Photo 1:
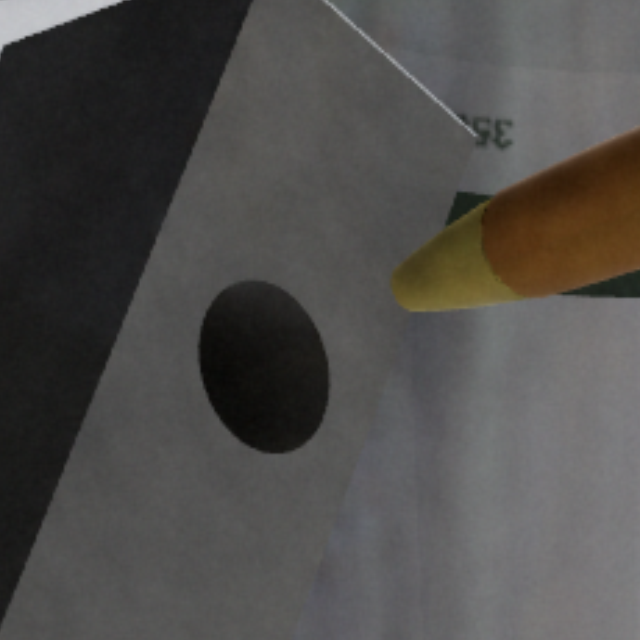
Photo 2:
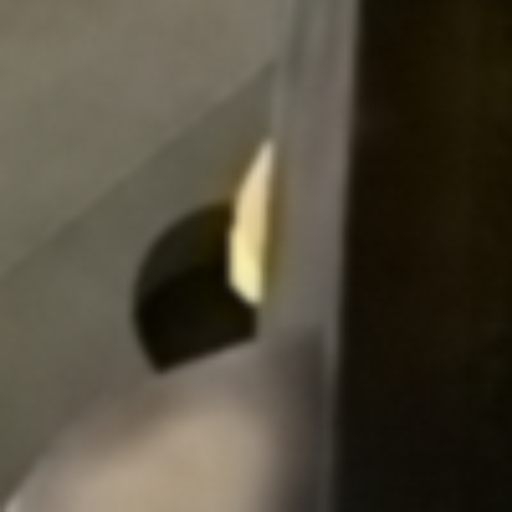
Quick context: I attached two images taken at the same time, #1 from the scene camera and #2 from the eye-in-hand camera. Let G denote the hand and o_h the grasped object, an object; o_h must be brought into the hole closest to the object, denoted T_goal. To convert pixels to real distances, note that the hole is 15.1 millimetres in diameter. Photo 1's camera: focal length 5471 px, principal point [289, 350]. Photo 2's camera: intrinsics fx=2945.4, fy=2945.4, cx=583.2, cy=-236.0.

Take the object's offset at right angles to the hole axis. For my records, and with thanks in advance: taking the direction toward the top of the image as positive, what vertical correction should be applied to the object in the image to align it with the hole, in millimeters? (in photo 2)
+2.9 mm
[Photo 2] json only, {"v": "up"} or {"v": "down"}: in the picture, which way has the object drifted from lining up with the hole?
{"v": "down"}
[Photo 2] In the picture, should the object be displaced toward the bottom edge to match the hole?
No
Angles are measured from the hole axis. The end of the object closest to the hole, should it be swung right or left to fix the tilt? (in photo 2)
It should be swung right.
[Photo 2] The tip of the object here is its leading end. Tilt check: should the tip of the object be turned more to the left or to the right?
right
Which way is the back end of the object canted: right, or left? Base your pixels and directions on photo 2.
It's canted right.
